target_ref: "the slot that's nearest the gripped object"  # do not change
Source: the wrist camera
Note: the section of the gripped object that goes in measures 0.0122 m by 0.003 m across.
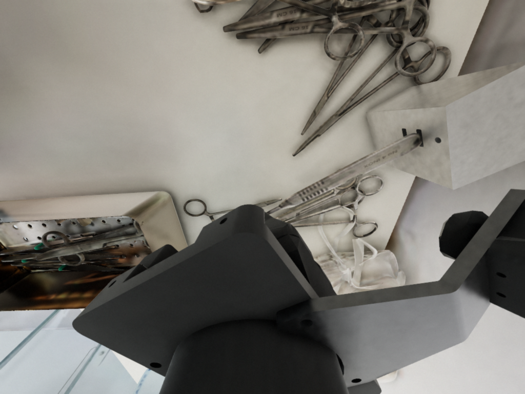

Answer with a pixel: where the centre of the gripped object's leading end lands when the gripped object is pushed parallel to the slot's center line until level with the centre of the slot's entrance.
(422, 136)
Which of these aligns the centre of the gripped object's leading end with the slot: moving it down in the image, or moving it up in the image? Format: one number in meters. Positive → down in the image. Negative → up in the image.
0.0001
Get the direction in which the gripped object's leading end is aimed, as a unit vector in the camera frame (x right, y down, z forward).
[0.85, -0.45, -0.29]
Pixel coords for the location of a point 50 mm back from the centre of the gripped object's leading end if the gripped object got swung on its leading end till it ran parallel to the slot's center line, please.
(348, 173)
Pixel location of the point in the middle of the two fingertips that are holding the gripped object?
(258, 216)
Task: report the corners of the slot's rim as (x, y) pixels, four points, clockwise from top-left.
(416, 129), (421, 129), (423, 147), (418, 146)
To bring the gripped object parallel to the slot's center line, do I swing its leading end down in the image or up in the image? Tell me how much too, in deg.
0°
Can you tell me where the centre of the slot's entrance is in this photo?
(419, 138)
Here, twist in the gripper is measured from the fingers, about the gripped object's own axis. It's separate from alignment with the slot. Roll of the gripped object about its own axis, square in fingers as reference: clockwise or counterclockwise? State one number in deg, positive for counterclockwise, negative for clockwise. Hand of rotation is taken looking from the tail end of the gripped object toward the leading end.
-1
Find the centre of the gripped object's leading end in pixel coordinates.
(420, 137)
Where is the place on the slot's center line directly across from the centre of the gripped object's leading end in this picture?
(418, 139)
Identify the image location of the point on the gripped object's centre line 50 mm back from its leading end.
(347, 173)
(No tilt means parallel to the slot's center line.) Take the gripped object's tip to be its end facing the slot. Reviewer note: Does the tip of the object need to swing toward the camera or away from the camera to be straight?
The tip needs to swing 4° away from the camera.
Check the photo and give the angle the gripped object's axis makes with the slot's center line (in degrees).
4°
